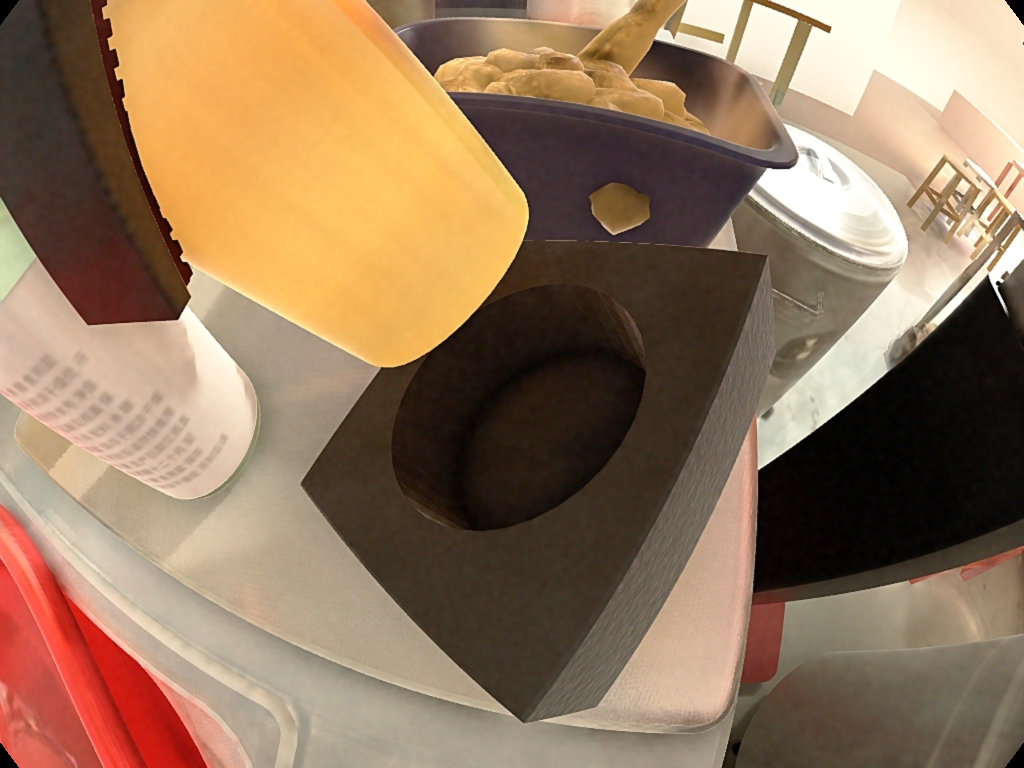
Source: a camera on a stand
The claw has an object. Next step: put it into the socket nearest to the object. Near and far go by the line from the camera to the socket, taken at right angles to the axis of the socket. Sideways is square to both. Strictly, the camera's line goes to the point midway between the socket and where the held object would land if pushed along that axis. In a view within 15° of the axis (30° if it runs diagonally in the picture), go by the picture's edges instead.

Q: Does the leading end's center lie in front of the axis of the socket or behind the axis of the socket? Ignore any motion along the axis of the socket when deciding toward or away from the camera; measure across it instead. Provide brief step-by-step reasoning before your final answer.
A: Leading end at (441, 273), socket at (502, 389)
Gap along the axis ≈ 17.4 mm
Pushed straight in, it lands at (486, 327)
Its miss has a component of 57.0 px away from the viewer
Scale that way ≈ 2.98 px/mm
Offset = 57.0 / 2.98 = 19.1 mm
Final answer: Behind
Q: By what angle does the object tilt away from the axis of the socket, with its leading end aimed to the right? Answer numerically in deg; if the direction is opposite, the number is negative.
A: 9
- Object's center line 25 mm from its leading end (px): (347, 193)
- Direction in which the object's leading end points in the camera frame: [0.62, 0.48, 0.63]
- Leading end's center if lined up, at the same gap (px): (449, 331)
